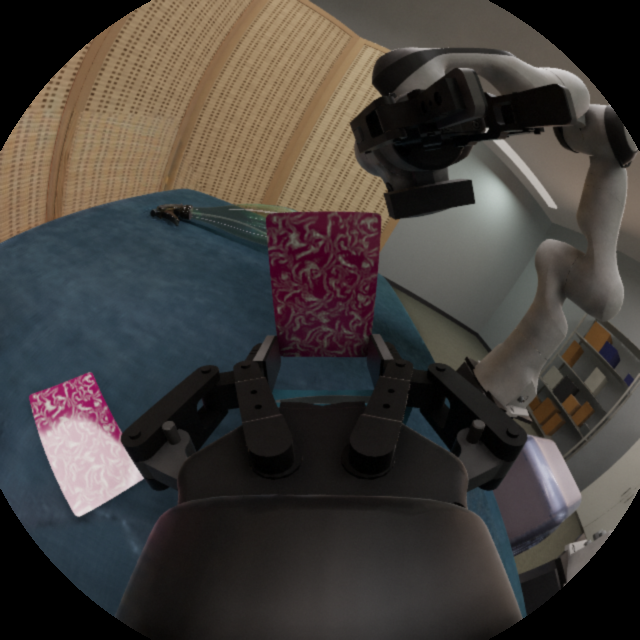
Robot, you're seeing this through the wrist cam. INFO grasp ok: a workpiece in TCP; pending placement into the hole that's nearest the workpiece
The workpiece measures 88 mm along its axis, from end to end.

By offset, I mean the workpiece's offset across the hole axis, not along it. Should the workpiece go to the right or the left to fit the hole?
It should go to the right.

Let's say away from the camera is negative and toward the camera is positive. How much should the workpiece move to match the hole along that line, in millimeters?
+29.9 mm

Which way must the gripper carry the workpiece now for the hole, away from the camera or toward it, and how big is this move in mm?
Toward the camera, 29.9 mm.

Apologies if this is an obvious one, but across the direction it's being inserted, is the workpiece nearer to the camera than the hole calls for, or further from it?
further
